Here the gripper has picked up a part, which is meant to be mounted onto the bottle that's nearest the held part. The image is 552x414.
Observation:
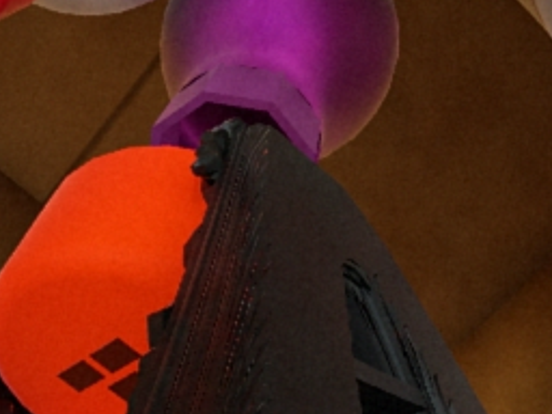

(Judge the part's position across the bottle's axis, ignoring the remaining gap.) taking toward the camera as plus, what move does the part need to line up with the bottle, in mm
-3.2 mm
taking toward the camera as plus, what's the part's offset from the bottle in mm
+3.2 mm
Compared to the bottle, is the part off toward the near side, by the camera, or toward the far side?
Toward the near side, 3.2 mm.
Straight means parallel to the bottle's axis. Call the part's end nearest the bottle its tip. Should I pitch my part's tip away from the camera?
Yes.
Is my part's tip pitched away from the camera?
No.
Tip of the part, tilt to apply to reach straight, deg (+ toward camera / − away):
-5°
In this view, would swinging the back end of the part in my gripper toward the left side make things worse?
No
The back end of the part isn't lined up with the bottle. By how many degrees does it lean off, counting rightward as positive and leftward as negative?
+2°
